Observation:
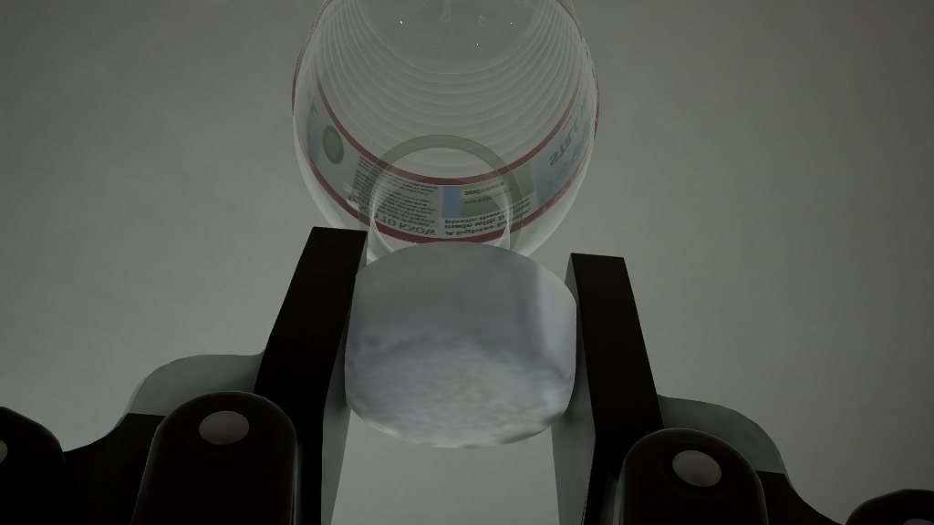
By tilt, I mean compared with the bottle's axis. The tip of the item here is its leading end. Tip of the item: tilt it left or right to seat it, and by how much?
Left by 2°

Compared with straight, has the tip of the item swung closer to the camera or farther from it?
closer

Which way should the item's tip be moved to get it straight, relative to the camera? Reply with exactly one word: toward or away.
away

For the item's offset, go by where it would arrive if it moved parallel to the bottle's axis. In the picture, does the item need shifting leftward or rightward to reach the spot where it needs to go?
It needs shifting leftward.

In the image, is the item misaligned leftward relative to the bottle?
No

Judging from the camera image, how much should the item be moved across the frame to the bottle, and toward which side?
3.2 mm toward the left

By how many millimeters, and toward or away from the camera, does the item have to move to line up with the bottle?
9.4 mm away from the camera.
